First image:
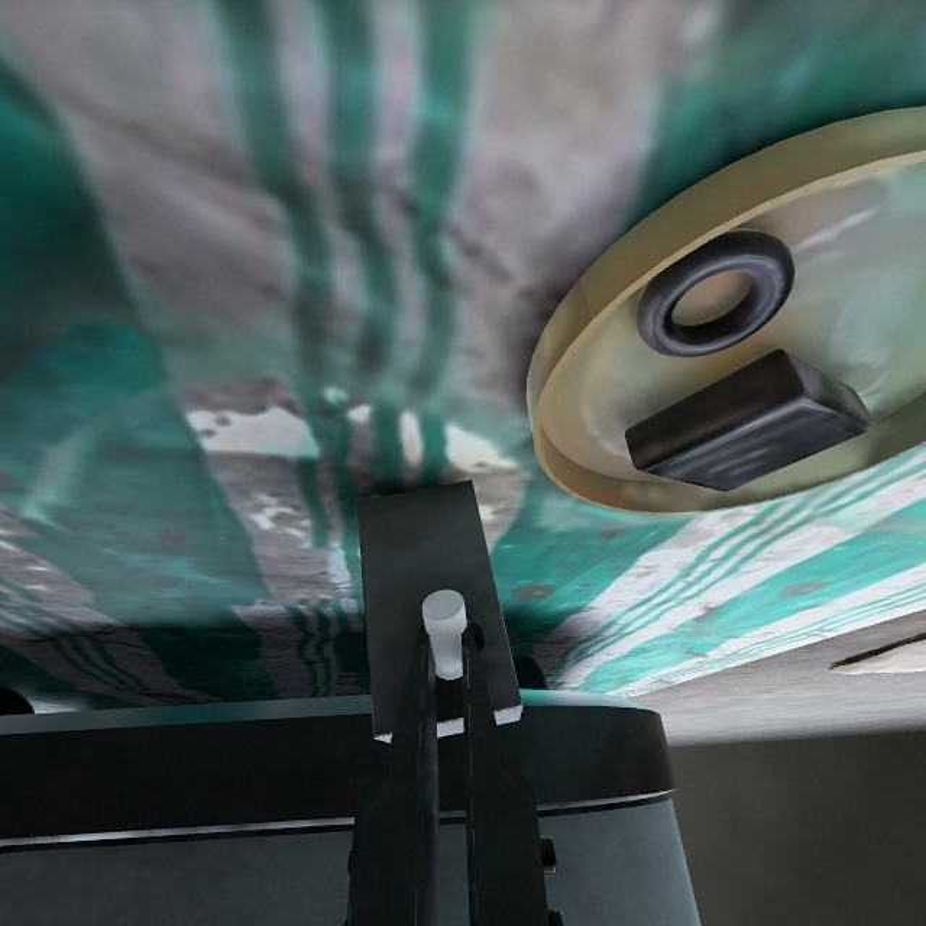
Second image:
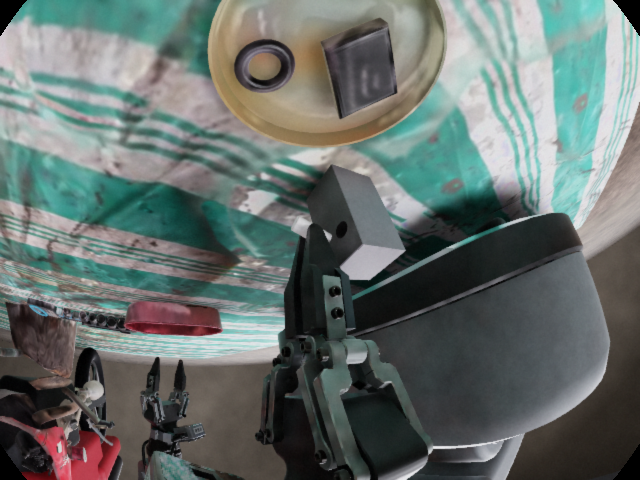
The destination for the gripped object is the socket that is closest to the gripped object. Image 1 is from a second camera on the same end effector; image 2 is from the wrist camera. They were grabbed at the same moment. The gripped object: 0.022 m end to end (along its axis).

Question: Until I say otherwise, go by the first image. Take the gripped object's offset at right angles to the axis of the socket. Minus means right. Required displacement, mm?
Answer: -2.0 mm
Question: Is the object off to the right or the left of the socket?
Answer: It's off to the left.
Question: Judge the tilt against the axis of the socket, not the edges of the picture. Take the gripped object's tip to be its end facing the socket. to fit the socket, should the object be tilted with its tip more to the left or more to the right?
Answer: left
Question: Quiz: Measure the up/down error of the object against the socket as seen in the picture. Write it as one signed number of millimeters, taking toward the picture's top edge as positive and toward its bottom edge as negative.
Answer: -8.3 mm
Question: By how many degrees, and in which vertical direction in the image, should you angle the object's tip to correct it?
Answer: 24° up
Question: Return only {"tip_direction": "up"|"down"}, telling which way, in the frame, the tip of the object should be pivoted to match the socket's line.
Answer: {"tip_direction": "up"}
